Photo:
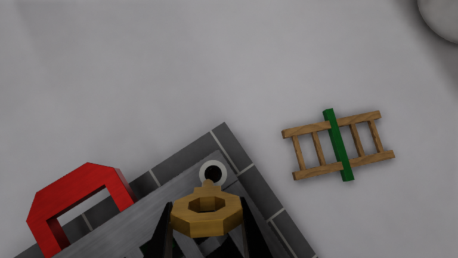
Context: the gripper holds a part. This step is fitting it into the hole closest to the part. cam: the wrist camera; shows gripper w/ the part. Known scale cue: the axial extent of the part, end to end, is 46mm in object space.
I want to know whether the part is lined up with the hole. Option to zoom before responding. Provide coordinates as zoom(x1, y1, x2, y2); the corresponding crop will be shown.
zoom(150, 140, 250, 240)
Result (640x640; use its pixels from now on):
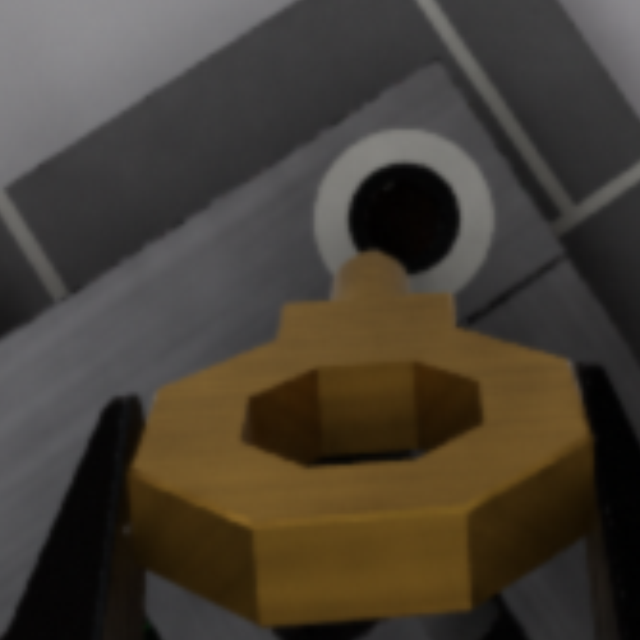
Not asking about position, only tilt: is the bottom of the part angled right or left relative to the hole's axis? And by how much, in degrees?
Right, 1°
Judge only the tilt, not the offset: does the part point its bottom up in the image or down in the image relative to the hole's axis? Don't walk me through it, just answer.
Up
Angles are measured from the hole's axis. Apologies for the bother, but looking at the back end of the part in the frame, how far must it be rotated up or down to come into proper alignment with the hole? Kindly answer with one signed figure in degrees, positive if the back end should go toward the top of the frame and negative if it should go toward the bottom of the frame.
+20°
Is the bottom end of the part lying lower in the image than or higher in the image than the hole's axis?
Lower
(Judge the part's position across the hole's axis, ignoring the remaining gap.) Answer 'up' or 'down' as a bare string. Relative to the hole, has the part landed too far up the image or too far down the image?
down
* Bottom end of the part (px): x=372, y=272
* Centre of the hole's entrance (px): x=404, y=218
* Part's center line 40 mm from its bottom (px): x=364, y=518
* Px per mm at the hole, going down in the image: 12.1
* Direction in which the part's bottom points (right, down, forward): [-0.07, -0.14, 0.99]
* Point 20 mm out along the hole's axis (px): x=411, y=205
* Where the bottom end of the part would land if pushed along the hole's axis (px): x=371, y=273
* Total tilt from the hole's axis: 21°
